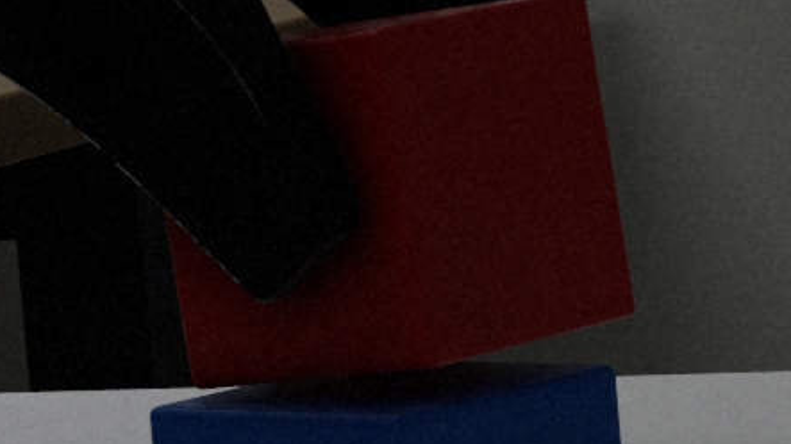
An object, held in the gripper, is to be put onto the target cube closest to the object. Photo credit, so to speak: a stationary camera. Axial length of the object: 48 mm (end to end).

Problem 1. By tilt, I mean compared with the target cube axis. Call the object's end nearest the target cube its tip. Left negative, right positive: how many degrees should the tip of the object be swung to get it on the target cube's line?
-4°
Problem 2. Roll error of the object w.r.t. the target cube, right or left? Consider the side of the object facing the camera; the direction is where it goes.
Right
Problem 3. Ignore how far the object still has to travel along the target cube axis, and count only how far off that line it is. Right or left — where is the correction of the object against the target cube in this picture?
Left
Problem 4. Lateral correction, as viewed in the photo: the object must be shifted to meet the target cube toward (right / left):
Left
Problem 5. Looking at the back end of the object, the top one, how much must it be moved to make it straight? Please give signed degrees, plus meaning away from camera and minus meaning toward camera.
-3°
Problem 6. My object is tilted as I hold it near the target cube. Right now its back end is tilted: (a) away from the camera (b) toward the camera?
a
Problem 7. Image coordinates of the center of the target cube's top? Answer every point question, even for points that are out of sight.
(381, 385)
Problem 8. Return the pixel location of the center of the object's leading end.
(415, 353)
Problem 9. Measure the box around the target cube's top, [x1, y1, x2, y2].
[143, 356, 619, 416]
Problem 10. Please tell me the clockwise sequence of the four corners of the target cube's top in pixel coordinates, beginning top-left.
(143, 407), (364, 356), (619, 363), (401, 416)
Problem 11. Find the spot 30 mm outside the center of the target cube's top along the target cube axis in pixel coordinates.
(364, 179)
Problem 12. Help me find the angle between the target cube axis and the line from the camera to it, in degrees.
82
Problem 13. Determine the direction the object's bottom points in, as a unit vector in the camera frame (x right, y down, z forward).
[0.16, 0.98, 0.05]
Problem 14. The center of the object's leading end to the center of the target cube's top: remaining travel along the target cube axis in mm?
3.5 mm
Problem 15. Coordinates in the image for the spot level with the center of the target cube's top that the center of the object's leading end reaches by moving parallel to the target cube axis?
(417, 377)
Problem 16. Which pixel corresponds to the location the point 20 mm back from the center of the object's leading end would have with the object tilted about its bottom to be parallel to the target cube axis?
(404, 216)
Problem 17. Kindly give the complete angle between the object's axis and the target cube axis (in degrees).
5
